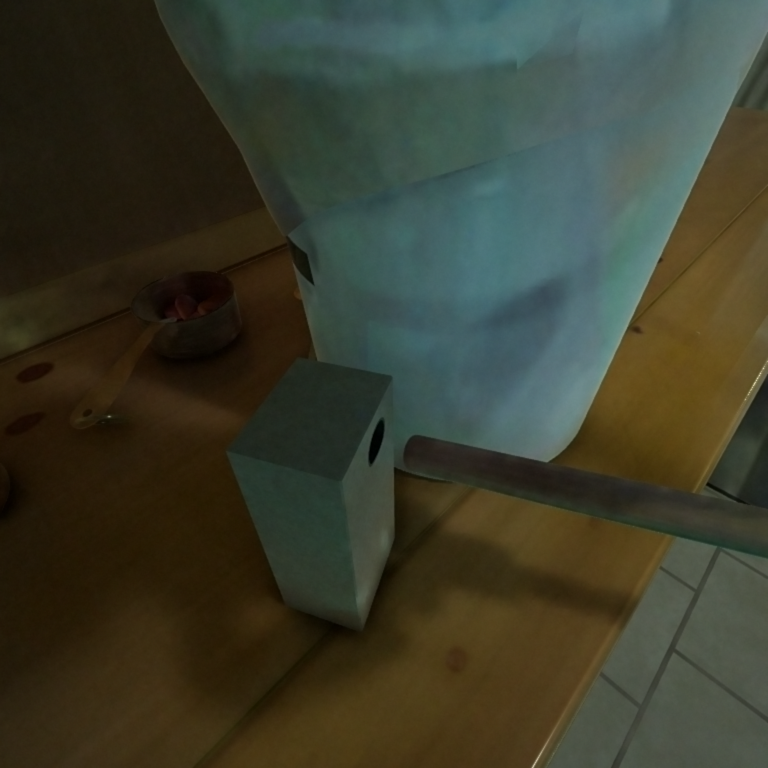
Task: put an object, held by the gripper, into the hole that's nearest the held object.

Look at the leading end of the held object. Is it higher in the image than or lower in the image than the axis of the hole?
lower
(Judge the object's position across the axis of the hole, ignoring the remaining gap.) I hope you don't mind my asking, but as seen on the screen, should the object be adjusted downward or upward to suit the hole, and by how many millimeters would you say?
Upward, 0.6 mm
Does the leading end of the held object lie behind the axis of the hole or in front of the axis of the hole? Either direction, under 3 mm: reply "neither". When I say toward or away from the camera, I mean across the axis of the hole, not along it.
neither
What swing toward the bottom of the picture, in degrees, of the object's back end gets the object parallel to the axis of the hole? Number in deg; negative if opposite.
1
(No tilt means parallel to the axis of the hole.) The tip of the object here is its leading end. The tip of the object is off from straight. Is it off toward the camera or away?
away
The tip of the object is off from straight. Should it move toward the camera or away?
toward
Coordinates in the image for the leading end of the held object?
(405, 450)
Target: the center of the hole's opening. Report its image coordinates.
(376, 441)
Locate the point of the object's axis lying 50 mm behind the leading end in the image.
(575, 487)
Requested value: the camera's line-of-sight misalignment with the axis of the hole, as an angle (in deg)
76 degrees
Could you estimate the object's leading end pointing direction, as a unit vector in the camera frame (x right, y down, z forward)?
[-0.93, -0.16, 0.32]
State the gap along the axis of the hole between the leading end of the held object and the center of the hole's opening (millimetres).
9.8 mm
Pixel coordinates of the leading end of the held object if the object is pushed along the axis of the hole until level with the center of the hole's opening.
(376, 443)
